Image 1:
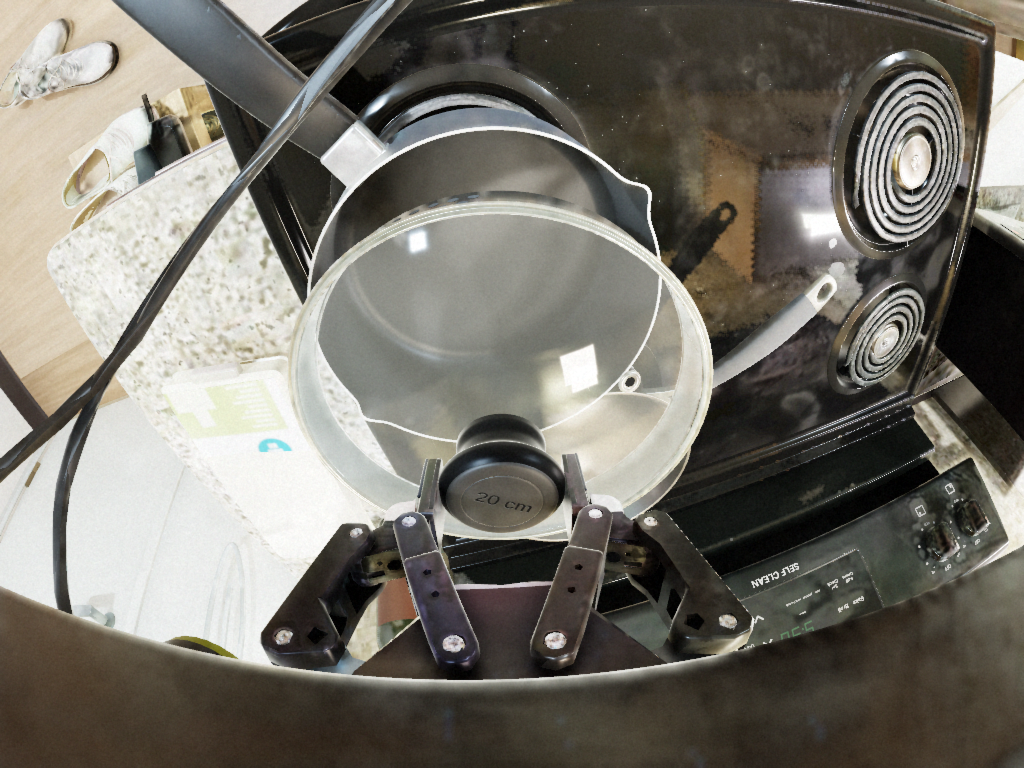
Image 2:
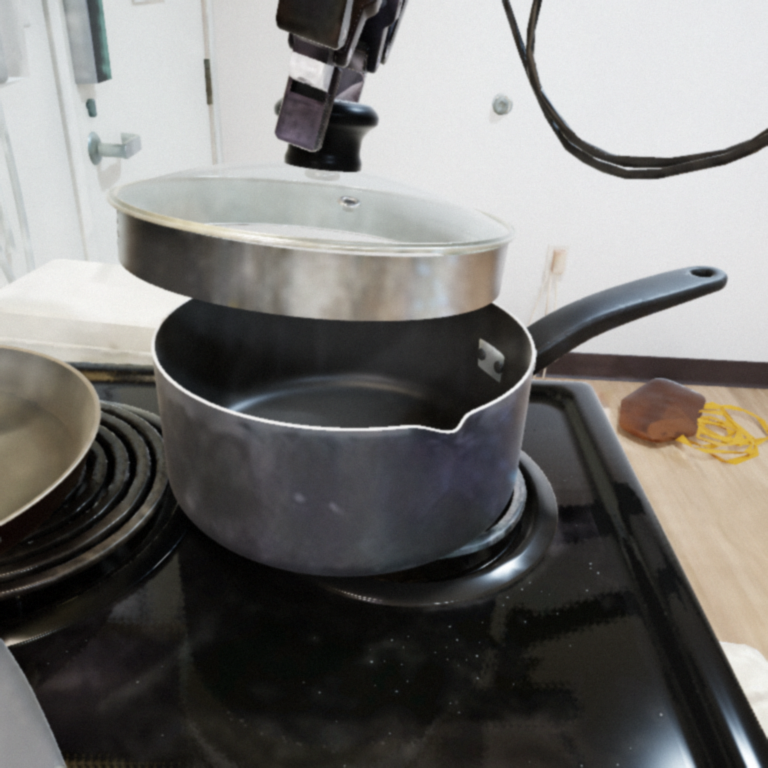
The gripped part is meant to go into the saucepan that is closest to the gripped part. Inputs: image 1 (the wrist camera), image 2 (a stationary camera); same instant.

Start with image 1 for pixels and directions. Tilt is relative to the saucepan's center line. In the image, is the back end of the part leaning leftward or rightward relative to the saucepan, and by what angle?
Leftward, 7°
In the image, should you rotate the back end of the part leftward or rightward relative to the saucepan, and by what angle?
Rightward, 7°
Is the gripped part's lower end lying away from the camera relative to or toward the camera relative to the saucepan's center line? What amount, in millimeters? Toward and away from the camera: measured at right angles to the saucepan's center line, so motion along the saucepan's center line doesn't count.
16.9 mm away
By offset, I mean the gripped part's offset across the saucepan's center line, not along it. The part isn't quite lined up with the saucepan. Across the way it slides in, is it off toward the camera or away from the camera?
away
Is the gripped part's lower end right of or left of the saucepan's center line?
Left
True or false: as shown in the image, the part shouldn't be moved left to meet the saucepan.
True
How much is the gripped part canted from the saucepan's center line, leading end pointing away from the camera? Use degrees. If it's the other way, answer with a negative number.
4
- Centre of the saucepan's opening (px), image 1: (491, 313)
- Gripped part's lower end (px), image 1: (499, 378)
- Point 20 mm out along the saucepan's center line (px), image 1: (495, 332)
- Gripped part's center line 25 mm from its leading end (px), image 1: (500, 409)
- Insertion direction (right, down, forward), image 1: [-0.16, -0.63, 0.76]
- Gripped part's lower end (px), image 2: (315, 264)
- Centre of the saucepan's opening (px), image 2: (345, 332)
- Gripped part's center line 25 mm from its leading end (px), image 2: (319, 216)
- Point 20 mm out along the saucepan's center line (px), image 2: (345, 298)
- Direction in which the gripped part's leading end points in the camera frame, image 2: [-0.11, 0.92, 0.38]
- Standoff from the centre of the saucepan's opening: 37.2 mm
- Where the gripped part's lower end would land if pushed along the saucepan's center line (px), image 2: (315, 328)
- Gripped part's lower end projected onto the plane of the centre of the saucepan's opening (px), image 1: (490, 338)
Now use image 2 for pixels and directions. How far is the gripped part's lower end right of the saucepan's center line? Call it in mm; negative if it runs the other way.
-16.4
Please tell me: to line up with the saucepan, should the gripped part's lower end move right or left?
Right
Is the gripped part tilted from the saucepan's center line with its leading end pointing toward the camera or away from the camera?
Toward
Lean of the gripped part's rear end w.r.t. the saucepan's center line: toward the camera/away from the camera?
Away
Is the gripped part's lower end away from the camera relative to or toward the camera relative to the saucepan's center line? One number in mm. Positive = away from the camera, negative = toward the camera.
5.4
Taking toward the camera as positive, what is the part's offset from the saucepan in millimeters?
-5.4 mm
